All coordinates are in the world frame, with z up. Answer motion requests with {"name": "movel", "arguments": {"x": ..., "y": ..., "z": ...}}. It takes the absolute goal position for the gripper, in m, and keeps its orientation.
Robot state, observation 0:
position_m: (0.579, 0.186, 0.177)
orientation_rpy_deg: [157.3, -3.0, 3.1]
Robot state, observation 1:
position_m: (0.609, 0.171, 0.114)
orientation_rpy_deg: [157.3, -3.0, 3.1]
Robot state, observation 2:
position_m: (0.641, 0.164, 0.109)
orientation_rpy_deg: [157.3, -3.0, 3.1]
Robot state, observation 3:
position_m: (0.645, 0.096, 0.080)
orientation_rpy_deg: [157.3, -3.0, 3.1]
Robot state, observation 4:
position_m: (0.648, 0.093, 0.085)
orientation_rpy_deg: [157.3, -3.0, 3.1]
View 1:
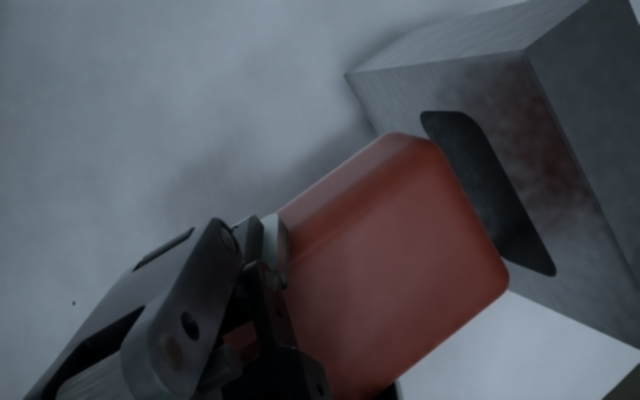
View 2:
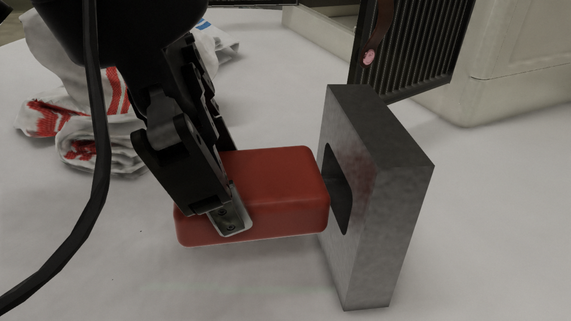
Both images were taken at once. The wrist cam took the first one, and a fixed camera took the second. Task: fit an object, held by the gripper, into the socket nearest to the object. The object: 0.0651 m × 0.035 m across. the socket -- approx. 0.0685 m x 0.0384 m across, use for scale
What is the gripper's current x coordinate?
0.648 m
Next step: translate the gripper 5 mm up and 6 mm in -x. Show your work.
Now at (0.648, 0.093, 0.085)
Move by (-0.006, 0.000, 0.005)
x: 0.648 - 0.006 = 0.642
y: 0.093 + 0.000 = 0.093
z: 0.085 + 0.005 = 0.090
Answer: {"name": "movel", "arguments": {"x": 0.642, "y": 0.093, "z": 0.090}}
